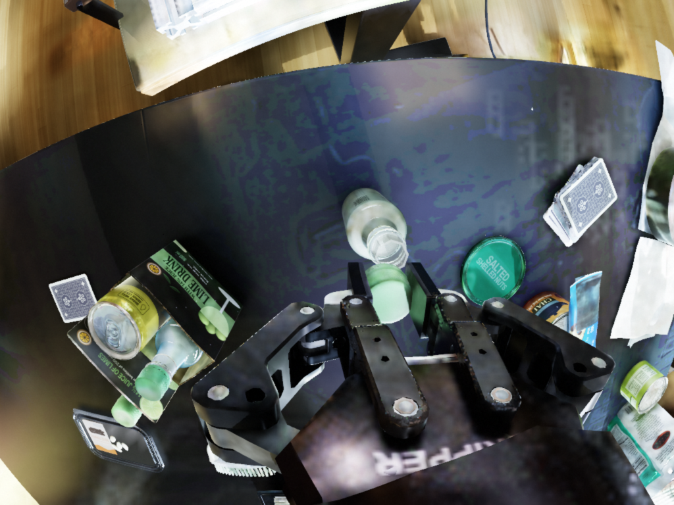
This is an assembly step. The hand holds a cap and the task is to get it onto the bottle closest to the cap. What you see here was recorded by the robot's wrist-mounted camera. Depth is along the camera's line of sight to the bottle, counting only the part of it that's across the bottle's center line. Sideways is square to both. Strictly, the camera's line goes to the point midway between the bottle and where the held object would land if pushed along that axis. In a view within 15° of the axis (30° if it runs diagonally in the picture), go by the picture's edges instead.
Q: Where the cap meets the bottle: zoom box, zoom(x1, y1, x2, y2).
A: zoom(310, 190, 430, 310)
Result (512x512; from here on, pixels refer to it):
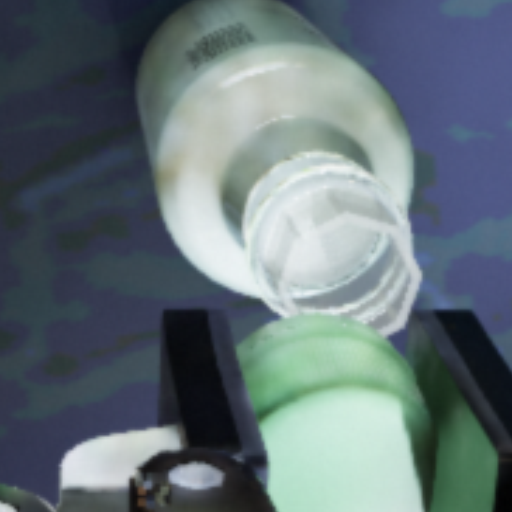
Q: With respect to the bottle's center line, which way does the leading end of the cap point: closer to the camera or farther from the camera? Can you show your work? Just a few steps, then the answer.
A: Leading end at [310, 406]
10 mm back along its center line: [323, 445]
If it were straight, that would be at [323, 438]
The difference has a component of 6.0 px farther from the camera
At about 7.8 px/mm, that's 6.0 / 7.8 = 0.8 mm
Its rear end leans asin(0.8 / 10) = 5° that way, so its leading end points closer to the camera
=> closer
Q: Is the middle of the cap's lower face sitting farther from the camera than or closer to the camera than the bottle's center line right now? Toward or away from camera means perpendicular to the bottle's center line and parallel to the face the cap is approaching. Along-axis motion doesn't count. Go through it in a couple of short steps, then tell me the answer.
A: Leading end at [310, 406], bottle at [350, 283]
Gap along the axis ≈ 30.1 mm
Pushed straight on, it lands at [278, 324]
Its miss has a component of 5.9 px farther from the camera
Scale that way ≈ 6.67 px/mm
Offset = 5.9 / 6.67 = 0.9 mm
=> farther
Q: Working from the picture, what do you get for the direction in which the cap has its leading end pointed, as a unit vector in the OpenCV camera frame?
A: [-0.04, -0.37, 0.93]
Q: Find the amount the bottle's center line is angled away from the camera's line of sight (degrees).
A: 20
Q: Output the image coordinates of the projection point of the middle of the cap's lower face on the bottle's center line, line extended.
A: [393, 358]
